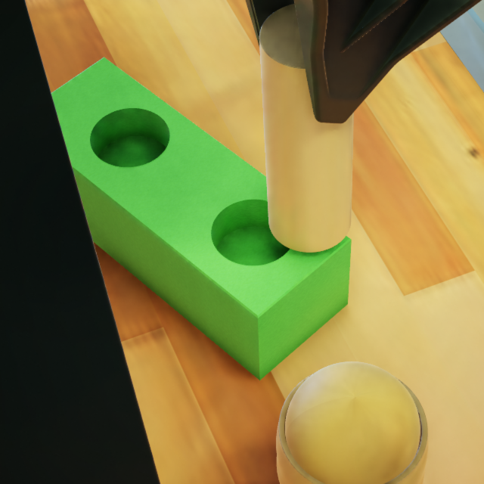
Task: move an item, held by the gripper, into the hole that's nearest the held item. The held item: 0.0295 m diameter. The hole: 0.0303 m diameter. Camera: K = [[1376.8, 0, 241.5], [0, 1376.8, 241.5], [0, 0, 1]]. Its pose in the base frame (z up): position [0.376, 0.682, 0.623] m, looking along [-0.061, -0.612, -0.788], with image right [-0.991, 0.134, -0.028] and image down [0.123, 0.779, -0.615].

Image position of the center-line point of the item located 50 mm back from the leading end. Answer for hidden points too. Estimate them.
(308, 124)
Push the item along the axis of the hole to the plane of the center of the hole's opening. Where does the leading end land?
(309, 224)
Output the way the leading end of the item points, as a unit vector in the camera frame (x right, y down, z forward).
[0.05, 0.62, 0.79]
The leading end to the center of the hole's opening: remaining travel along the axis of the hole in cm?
0.25 cm
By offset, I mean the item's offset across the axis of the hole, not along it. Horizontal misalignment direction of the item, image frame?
right
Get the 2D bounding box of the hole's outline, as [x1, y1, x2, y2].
[211, 199, 295, 265]
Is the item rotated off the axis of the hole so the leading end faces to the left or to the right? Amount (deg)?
right, 1°
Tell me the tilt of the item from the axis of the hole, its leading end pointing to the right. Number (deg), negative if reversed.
1
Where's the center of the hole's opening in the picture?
(253, 231)
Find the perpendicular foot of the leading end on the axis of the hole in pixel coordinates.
(253, 227)
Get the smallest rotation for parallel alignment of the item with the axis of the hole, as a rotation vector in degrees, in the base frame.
[0, -1, 0]
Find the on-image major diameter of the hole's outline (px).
85 px
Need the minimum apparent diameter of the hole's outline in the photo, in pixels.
66 px
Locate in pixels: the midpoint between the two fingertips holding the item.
(303, 92)
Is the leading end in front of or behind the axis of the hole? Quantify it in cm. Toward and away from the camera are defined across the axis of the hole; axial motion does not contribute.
behind, 0.33 cm
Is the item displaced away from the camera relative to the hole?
Yes
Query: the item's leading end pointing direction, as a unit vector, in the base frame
[-0.02, 0.00, -1.00]
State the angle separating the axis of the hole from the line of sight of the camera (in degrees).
38°
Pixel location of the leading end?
(309, 219)
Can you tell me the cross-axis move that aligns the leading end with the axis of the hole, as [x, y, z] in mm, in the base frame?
[20.5, 0.4, 0.0]
